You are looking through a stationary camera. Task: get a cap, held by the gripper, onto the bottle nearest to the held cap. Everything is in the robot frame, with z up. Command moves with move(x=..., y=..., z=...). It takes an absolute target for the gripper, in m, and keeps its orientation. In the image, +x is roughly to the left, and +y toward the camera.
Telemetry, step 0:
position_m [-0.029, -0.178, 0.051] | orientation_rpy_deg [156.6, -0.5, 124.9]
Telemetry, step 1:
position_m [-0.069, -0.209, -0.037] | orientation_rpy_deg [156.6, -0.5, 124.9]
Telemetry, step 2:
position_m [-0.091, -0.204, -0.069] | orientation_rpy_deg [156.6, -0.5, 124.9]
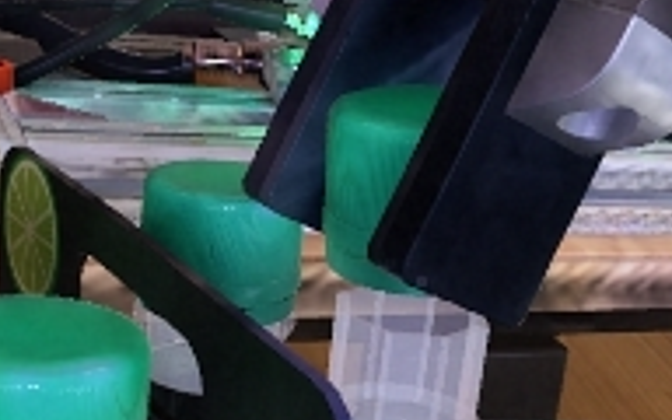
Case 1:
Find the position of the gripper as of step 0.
[-0.029, -0.178, 0.051]
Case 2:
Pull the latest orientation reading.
[156.6, -0.5, 124.9]
